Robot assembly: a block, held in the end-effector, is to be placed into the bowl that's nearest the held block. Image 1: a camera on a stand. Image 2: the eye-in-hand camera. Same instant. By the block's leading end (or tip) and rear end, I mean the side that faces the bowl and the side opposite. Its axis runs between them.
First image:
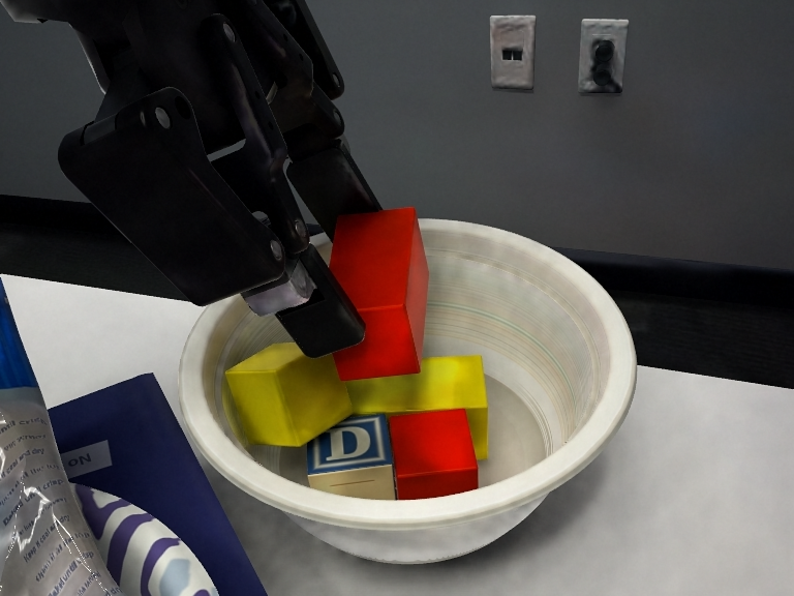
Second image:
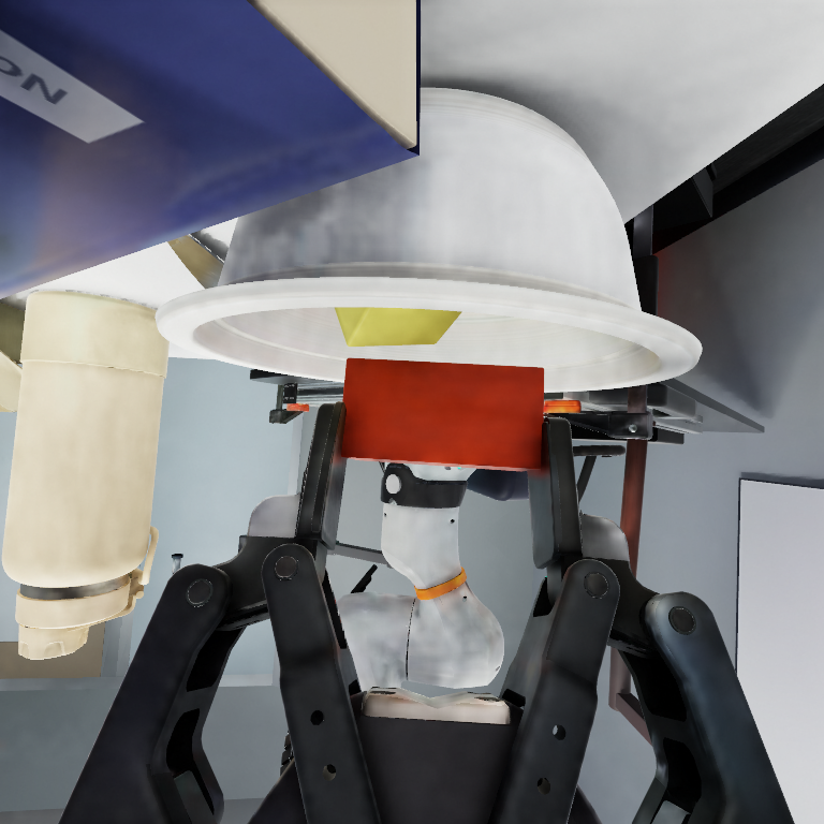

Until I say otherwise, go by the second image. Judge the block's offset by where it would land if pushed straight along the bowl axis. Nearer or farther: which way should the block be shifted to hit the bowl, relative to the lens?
Farther
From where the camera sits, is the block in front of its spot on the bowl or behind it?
in front
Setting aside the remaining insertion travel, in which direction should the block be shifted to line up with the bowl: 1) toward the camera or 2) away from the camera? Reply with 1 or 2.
2
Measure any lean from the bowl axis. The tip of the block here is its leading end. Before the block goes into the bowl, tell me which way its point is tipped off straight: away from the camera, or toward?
Away
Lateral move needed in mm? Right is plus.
-7 mm
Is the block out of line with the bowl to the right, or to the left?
right
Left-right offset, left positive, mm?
-7 mm
